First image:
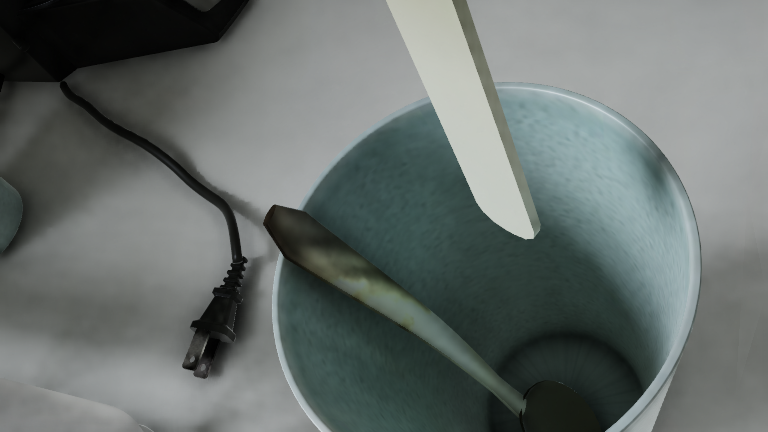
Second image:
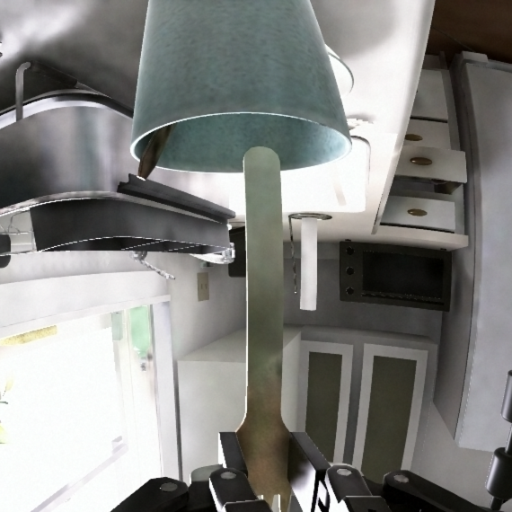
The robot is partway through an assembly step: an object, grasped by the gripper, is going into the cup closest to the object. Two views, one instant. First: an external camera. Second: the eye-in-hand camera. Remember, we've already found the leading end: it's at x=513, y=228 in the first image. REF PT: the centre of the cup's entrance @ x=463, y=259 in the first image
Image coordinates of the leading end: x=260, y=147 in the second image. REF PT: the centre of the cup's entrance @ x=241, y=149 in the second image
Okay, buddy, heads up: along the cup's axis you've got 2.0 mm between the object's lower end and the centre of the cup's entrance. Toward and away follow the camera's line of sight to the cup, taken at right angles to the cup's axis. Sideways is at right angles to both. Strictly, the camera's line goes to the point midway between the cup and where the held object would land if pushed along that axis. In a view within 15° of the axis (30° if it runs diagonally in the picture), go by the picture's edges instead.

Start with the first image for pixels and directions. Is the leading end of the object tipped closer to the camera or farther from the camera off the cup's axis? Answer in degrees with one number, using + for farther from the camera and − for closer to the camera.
-3.0
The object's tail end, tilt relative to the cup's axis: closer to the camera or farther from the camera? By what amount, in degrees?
3.0° farther
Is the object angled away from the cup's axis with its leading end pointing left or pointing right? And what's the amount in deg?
2.9° left
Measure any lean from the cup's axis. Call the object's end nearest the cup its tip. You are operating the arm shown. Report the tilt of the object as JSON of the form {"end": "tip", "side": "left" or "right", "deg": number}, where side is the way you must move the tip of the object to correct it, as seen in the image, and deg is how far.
{"end": "tip", "side": "right", "deg": 2.9}
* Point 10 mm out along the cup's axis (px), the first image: x=449, y=238
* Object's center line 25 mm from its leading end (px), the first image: x=485, y=155
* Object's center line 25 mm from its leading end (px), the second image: x=263, y=205
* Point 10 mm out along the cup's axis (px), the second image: x=242, y=171
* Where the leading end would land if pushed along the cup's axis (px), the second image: x=260, y=143
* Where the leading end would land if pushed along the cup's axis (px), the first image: x=515, y=232
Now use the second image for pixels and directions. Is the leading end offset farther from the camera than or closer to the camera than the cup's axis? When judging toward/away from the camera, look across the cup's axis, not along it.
Closer
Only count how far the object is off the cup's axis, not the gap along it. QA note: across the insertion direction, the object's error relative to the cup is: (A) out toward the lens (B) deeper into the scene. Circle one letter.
A
